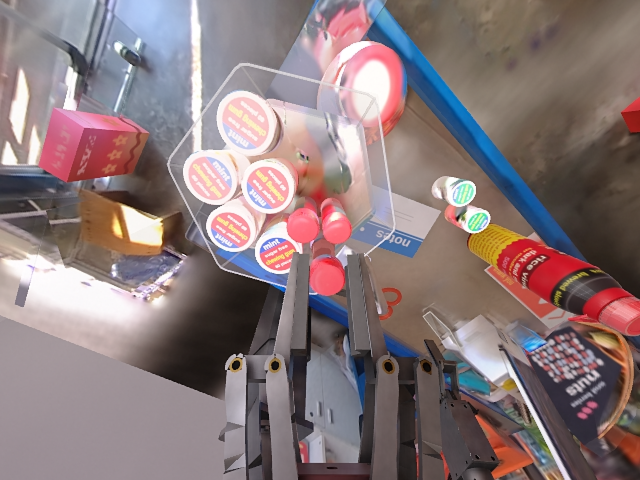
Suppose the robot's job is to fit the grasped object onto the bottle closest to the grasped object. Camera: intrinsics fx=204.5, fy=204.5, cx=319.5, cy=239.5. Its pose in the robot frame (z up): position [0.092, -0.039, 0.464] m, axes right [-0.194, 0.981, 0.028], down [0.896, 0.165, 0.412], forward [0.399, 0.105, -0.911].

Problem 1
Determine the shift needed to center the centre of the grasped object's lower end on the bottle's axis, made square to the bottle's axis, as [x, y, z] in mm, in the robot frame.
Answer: [7.5, 1.1, 0.0]
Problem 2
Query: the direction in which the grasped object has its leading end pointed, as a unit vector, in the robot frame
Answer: [0.17, 0.05, -0.98]
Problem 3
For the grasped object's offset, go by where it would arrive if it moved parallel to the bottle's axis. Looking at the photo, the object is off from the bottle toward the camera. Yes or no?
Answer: Yes
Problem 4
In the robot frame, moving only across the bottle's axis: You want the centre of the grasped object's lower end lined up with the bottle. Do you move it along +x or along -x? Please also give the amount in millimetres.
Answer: 7.5 mm +x
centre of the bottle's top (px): [323, 256]
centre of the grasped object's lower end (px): [326, 270]
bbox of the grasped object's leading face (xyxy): [309, 254, 343, 285]
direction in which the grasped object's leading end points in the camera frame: [-0.01, -0.24, 0.97]
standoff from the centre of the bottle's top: 38.8 mm
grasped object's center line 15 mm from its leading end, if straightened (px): [327, 280]
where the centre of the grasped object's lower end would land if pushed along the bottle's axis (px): [324, 249]
